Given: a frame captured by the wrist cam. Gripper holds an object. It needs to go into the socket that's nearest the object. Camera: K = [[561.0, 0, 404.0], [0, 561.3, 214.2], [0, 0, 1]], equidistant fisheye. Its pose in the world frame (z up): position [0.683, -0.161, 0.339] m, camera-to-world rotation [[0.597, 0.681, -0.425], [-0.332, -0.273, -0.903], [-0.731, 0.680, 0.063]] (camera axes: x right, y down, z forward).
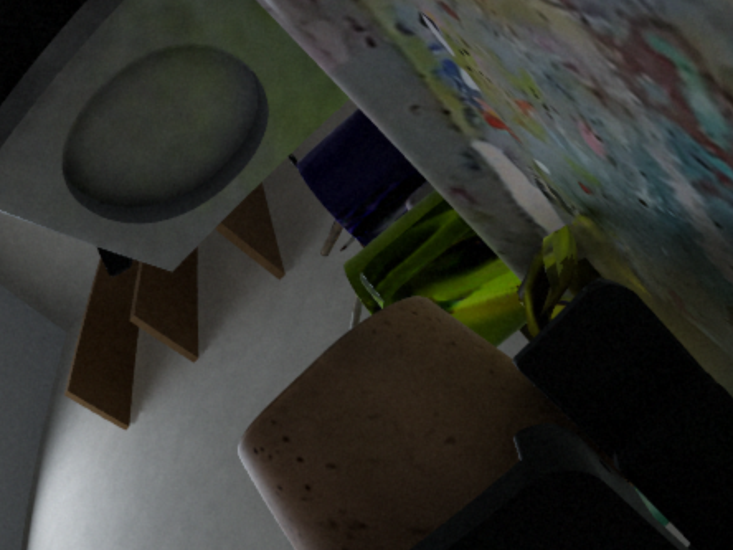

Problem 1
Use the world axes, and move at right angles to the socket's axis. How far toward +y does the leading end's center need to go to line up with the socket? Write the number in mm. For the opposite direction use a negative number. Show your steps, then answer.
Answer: Move to the right ≈ -4.3 mm, along [0.00, -0.37, -0.93]
Move further from the camera ≈ -14.1 mm, along [0.00, -0.93, 0.37]
y: -4.3 × -0.37 + -14.1 × -0.93 = 14.7 mm
So: +14.7

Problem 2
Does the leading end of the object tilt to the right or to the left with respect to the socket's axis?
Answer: Left

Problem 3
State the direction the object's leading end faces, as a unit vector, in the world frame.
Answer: [-0.99, 0.13, 0.06]

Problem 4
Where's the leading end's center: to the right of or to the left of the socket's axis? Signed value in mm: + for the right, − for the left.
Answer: +4.3

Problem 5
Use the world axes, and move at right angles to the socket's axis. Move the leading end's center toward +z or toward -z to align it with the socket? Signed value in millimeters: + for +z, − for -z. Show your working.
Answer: Move to the right ≈ -4.3 mm, along [0.00, -0.37, -0.93]
Move further from the camera ≈ -14.1 mm, along [0.00, -0.93, 0.37]
z: -4.3 × -0.93 + -14.1 × 0.37 = -1.2 mm
So: -1.2

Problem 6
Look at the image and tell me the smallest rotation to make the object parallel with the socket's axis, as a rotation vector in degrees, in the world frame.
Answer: [0, -3, 7]

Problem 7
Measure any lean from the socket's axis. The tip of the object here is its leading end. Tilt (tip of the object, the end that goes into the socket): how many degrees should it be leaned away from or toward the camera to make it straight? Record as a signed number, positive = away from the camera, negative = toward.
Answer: 6°

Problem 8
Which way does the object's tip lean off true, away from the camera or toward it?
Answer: Toward

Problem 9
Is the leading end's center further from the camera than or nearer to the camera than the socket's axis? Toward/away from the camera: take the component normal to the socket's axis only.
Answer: Further

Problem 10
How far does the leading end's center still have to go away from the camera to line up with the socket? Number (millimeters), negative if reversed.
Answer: -14.1
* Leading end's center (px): [334, 375]
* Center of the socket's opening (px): [170, 143]
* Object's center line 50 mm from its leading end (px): [444, 493]
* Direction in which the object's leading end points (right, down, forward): [-0.68, -0.67, 0.31]
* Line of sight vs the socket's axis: 45°
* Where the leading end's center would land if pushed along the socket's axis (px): [192, 158]
